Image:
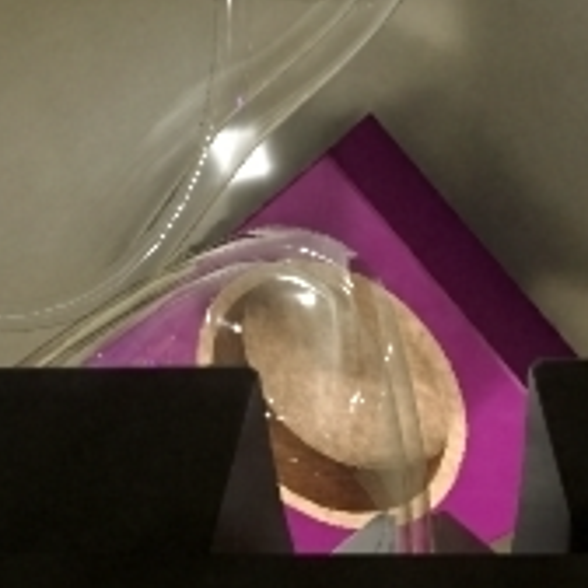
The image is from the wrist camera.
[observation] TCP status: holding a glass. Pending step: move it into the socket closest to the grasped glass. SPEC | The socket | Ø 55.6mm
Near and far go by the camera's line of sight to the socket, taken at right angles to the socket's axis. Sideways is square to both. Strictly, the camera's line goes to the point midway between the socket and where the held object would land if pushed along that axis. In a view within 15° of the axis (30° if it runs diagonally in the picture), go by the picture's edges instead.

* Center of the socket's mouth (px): (324, 396)
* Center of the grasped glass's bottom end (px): (289, 325)
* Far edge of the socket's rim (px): (264, 471)
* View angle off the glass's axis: 32°
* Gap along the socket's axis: 6 mm
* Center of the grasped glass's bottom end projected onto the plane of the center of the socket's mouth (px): (301, 310)
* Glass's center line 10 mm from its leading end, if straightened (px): (266, 351)
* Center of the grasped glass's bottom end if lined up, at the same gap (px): (313, 412)
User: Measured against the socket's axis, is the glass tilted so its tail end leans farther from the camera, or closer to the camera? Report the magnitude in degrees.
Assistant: 9° closer
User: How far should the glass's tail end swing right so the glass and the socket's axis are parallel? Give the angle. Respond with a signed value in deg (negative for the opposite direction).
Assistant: -9
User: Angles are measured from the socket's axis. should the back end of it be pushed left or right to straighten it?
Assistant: left
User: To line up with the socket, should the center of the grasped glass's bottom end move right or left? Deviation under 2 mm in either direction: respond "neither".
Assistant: Right
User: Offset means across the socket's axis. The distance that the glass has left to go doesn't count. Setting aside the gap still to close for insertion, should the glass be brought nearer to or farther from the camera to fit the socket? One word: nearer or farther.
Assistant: farther
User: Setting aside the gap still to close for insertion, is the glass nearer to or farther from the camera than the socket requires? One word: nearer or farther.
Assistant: nearer
